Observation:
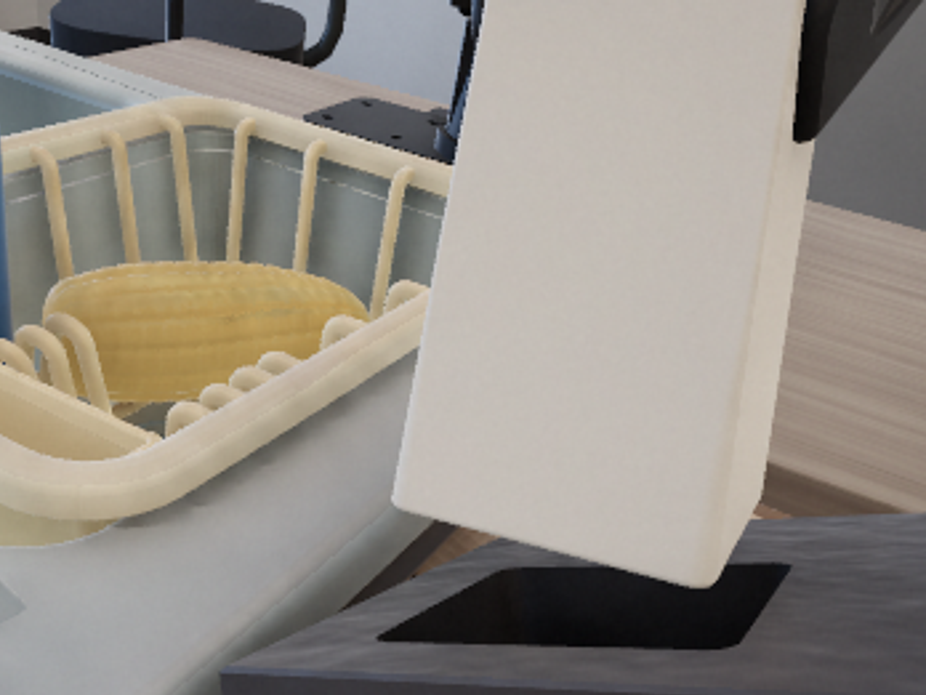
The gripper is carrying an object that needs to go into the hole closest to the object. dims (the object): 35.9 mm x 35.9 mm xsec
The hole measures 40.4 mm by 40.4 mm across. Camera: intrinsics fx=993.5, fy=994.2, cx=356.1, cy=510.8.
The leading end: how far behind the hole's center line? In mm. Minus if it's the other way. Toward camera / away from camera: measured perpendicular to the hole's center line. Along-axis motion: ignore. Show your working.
Leading end at (583, 505), hole at (592, 599)
Gap along the axis ≈ 11.6 mm
Pushed straight in, it lands at (593, 600)
Its miss has a component of 0.5 px toward the viewer
Scale that way ≈ 1.86 px/mm
Offset = 0.5 / 1.86 = 0.3 mm
Answer: -0.3
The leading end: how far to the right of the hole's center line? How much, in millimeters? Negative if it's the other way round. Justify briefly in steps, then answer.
Leading end at (583, 505), hole at (592, 599)
Gap along the axis ≈ 11.6 mm
Pushed straight in, it lands at (593, 600)
Its miss has a component of 0.9 px to the right
Scale that way ≈ 8.45 px/mm
Offset = 0.9 / 8.45 = 0.1 mm
Answer: 0.1
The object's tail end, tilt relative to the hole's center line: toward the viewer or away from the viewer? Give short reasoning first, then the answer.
If it were straight, the object would be seen about 82° from end-on
It's seen about 69° from end-on
Its tail end leans 82 - 69 = 13° toward the viewer, so its leading end points away from the viewer
Answer: Toward
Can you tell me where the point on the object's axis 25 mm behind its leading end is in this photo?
(620, 296)
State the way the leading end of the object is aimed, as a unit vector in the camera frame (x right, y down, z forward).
[-0.07, 0.92, 0.39]
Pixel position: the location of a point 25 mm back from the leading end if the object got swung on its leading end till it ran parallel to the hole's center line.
(562, 295)
